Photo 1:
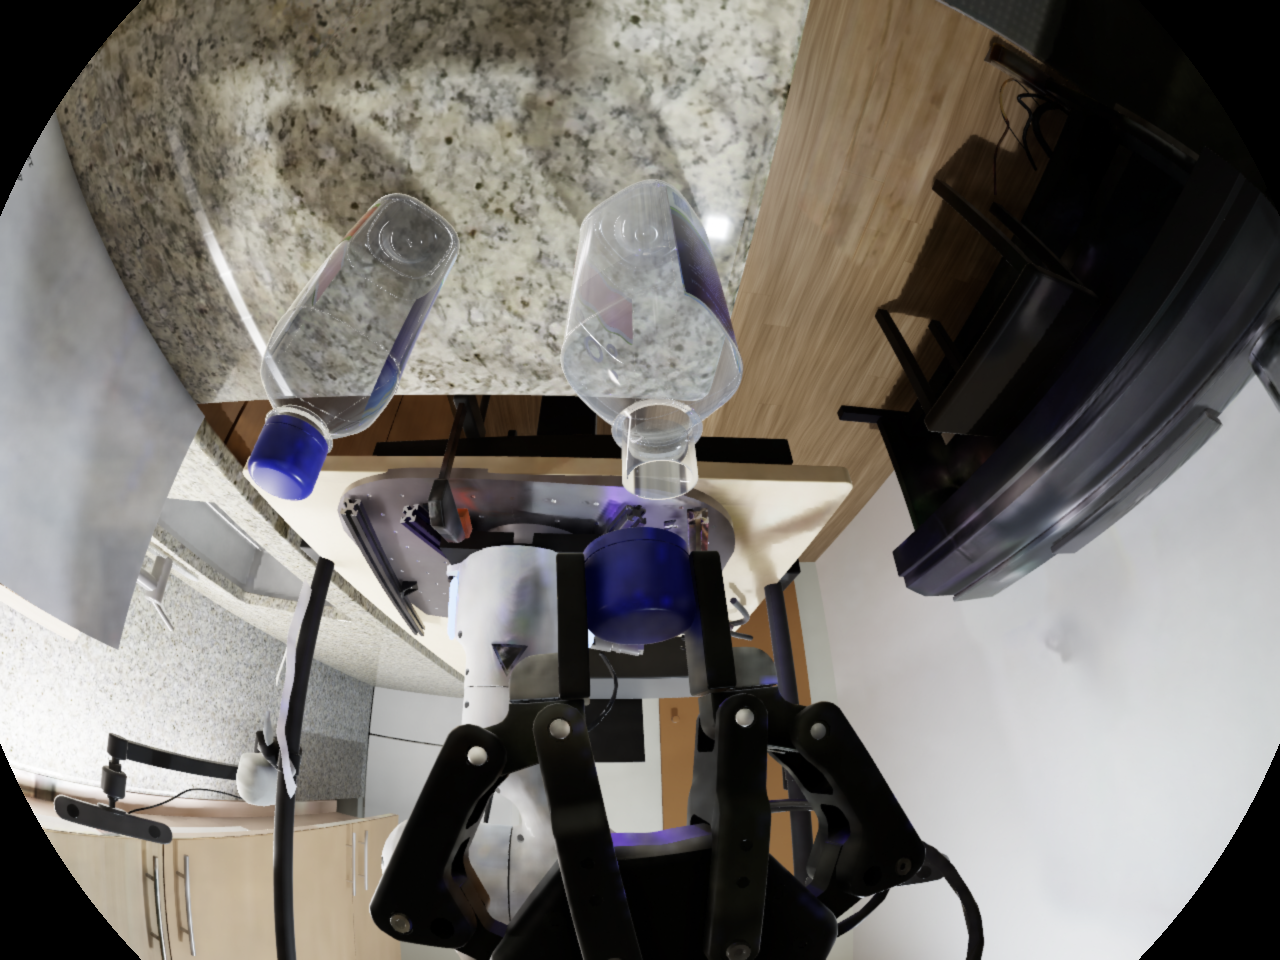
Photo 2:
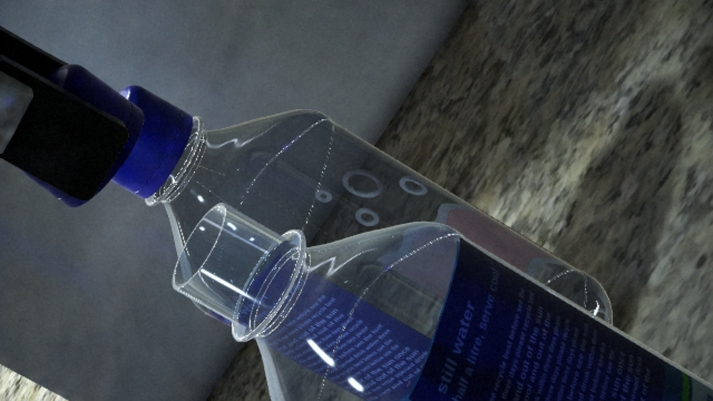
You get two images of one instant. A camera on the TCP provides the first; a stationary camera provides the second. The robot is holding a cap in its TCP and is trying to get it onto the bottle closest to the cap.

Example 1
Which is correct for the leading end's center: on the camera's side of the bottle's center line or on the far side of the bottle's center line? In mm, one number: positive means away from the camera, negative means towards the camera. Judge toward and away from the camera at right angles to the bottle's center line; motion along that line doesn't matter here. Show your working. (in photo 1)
Photo 1: leading end at (635,556), bottle at (660,479)
Photo 2: leading end at (105,158), bottle at (199,246)
Let g be the gap along the axis, d the offset away from photo 1's camera, and s the offset to the right in photo 1
s ≈ -8.3 mm
In photo 1 it looks 21.4 mm out along the axis: 0.84 g + 0.55 d + 0.02 s = 21.4
In photo 2 it looks -7.5 mm across the axis (down is positive): 1.0 d + 0.04 s = -7.5
Solving: g = 30.4 mm, d = -7.2 mm
=> -7.2
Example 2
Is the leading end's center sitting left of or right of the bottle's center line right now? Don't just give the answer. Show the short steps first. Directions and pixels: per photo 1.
Leading end at (635,556), bottle at (660,479)
Gap along the axis ≈ 30.5 mm
Pushed straight on, it lands at (634,468)
Its miss has a component of 25.6 px left
Scale that way ≈ 3.09 px/mm
Offset = 25.6 / 3.09 = 8.3 mm
=> left
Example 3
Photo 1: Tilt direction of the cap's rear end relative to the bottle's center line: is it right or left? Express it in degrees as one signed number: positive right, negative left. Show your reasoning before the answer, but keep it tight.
Leading end at (635,556)
20 mm back along its center line: (641,621)
If it were straight, that would be at (637,624)
The difference has a component of 4.9 px right
At about 3.78 px/mm, that's 4.9 / 3.78 = 1.3 mm
Its rear end leans asin(1.3 / 20) = 4° that way, so its leading end points left
=> 4
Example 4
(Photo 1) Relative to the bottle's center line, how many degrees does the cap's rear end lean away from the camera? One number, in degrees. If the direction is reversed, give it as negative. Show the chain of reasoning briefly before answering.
If it were straight, the cap would be seen about 66° from end-on
It's seen about 59° from end-on
Its rear end leans 66 - 59 = 7° towards the camera, so its leading end points away from the camera
=> -7
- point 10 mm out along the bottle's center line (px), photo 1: (661,506)
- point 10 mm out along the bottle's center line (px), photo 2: (166,227)
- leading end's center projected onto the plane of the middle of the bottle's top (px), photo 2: (206,216)
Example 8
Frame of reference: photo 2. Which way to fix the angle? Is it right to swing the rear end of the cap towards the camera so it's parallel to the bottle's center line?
no
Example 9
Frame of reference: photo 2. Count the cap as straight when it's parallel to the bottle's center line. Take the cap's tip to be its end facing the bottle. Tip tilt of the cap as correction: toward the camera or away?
As correction, the tip should be tilted 4° toward the camera.
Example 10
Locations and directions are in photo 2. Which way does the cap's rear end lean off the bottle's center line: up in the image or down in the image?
up
